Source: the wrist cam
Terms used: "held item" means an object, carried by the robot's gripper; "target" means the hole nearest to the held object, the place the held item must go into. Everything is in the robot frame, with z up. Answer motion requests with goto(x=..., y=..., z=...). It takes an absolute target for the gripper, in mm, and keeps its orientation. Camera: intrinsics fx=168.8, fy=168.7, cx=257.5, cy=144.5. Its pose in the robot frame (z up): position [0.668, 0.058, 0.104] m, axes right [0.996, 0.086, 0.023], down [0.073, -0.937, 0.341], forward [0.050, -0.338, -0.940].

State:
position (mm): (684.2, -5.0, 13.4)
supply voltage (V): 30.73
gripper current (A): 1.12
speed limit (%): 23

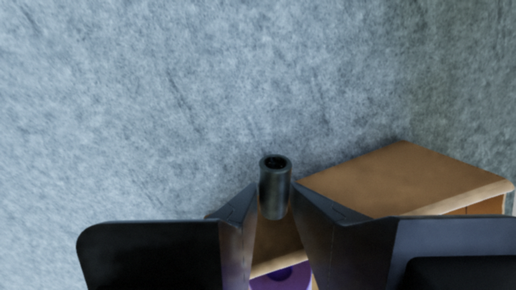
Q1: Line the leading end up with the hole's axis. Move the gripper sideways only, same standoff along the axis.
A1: goto(x=683.7, y=-5.1, z=13.1)
